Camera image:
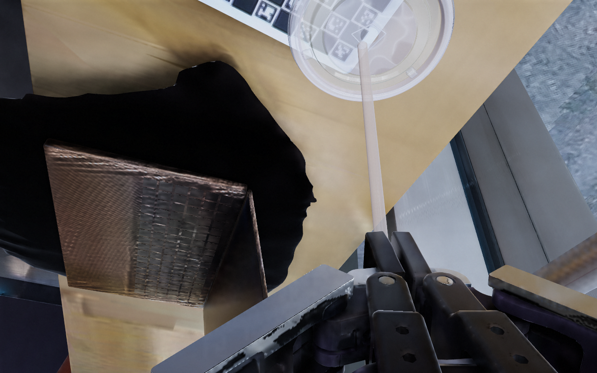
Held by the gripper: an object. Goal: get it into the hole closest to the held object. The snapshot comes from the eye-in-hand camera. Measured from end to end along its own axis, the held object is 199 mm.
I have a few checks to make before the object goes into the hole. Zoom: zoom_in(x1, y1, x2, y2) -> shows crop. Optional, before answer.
zoom_in(330, 0, 430, 100)
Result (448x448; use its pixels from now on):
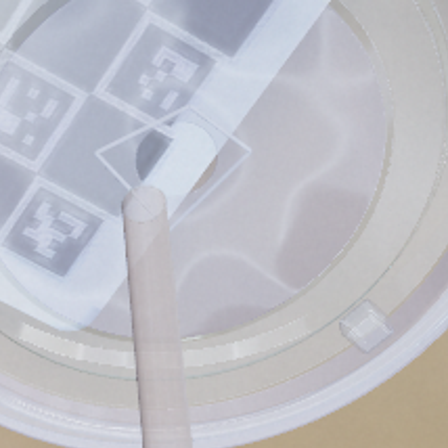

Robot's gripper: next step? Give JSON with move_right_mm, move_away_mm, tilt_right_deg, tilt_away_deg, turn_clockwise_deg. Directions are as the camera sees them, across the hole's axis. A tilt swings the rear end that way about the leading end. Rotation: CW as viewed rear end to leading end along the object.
{"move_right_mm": 3.8, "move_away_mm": 4.4, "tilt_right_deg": 1, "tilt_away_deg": -8, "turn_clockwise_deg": 0}
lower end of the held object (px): [143, 203]
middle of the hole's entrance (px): [167, 169]
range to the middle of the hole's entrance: 27.9 cm
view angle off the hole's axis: 29.4 degrees
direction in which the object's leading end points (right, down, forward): [0.02, -0.84, 0.55]
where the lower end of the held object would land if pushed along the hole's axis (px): [136, 145]
